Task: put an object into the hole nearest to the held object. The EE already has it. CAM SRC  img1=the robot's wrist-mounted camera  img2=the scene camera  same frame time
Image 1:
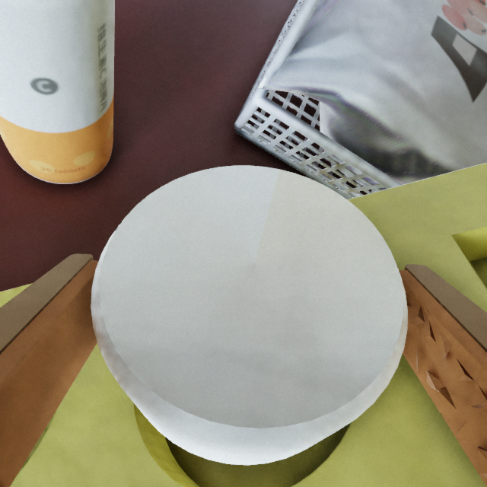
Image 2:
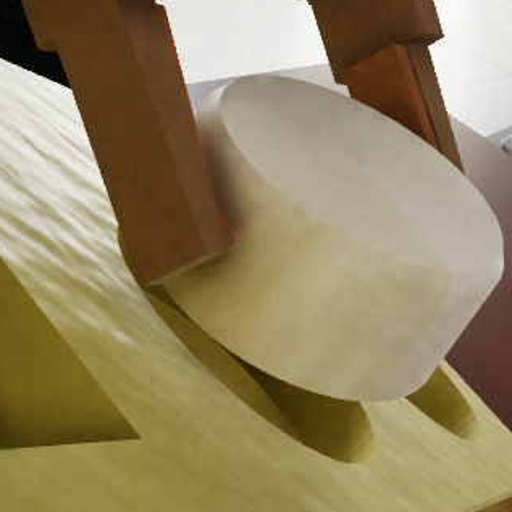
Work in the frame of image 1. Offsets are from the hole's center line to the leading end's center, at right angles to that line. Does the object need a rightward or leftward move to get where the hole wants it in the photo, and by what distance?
Leftward, 4.9 mm
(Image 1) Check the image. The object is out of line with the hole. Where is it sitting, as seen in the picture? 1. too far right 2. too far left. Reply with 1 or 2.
1
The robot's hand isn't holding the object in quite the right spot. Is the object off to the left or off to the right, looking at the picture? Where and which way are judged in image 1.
It's off to the right.
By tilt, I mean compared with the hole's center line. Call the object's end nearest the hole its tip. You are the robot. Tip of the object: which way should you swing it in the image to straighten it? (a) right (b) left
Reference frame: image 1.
a
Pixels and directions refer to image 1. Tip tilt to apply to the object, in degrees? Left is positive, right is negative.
-21°
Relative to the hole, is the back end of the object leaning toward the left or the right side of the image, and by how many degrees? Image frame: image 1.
Toward the right side, 21 degrees
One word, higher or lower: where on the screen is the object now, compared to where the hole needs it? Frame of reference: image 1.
higher
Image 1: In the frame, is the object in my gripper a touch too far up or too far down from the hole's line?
up
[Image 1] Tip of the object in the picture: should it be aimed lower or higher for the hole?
lower
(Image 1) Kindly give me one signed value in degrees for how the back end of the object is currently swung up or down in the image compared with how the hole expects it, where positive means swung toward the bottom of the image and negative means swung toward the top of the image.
+3°
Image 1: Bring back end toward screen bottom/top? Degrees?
Toward screen top, 3°
